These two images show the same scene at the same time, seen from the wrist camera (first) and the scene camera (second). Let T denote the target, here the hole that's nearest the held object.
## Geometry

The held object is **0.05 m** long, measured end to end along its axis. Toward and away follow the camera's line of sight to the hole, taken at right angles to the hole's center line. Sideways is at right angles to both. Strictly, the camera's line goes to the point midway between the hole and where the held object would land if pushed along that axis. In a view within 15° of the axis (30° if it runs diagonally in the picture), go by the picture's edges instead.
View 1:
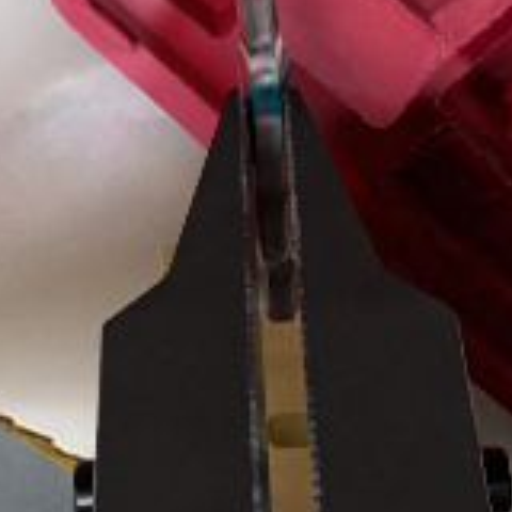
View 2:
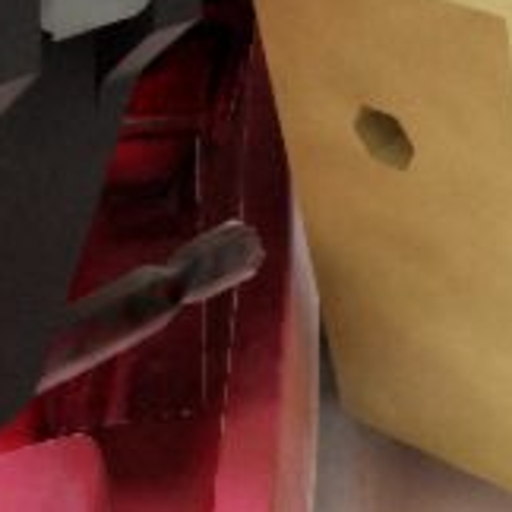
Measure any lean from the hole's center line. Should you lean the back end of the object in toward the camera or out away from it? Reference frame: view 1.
away
